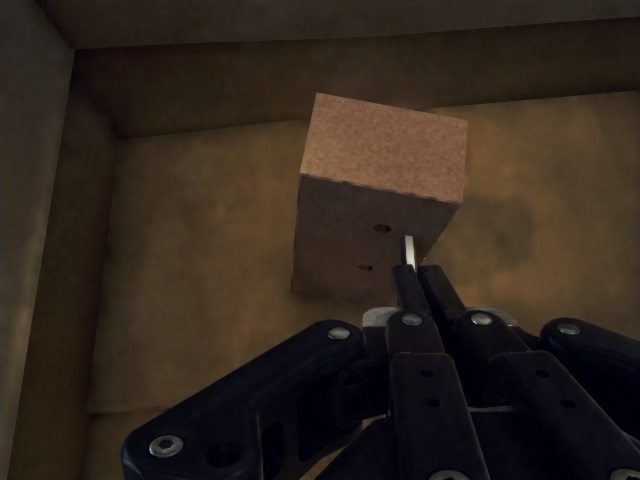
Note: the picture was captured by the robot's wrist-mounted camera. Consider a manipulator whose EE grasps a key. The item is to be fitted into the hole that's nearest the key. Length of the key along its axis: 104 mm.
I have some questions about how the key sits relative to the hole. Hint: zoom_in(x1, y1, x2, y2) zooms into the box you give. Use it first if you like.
zoom_in(350, 180, 460, 290)
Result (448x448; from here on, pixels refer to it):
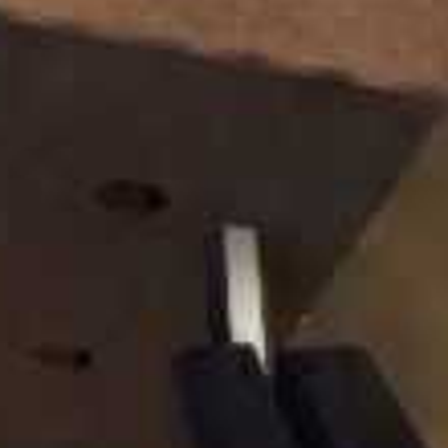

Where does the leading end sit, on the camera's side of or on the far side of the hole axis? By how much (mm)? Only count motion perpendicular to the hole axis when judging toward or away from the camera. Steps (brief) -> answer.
Leading end at [233, 240], hole at [131, 197]
Gap along the axis ≈ 2.5 mm
Pushed straight in, it lands at [236, 215]
Its miss has a component of 5.1 px away from the camera
Scale that way ≈ 4.94 px/mm
Offset = 5.1 / 4.94 = 1.0 mm
=> 1.0 mm to the far side

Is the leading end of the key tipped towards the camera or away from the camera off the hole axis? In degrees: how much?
12° away

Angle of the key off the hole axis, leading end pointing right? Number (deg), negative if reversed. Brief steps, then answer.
Leading end at [233, 240]
10 mm back along its center line: [240, 333]
If it were straight, that would be at [222, 343]
The difference has a component of 15.8 px right
At about 11.72 px/mm, that's 15.8 / 11.72 = 1.3 mm
Its tail end leans asin(1.3 / 10) = 7° that way, so its leading end points left
=> -7

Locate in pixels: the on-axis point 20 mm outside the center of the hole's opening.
[103, 405]
